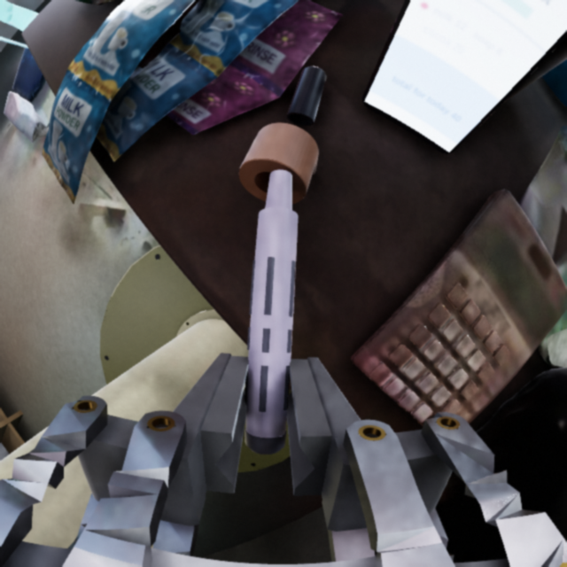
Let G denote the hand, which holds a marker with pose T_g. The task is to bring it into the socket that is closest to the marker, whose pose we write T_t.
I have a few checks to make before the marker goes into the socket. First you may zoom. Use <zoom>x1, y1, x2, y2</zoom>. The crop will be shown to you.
<zoom>190, 90, 390, 290</zoom>
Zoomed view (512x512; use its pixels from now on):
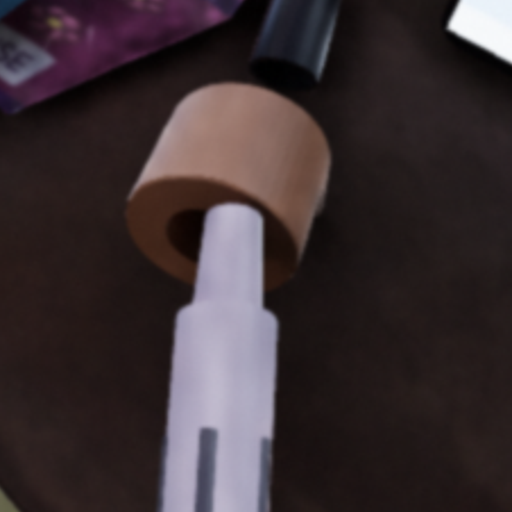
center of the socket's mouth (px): (209, 241)
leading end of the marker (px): (234, 218)
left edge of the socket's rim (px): (165, 224)
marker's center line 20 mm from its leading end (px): (227, 320)
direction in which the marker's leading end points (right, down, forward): [0.06, -0.99, 0.15]
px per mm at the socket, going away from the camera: 3.0
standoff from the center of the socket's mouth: 1.8 mm
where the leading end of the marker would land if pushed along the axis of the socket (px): (236, 211)

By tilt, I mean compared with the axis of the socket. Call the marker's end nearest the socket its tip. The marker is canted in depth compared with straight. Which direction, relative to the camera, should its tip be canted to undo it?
Away from the camera

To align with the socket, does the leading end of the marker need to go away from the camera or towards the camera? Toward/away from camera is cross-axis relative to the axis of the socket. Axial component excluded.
away

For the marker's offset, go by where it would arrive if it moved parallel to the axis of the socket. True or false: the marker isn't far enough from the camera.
True

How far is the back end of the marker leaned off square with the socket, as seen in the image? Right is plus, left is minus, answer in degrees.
15°

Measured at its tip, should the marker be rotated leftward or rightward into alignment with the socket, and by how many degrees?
Rightward, 15°
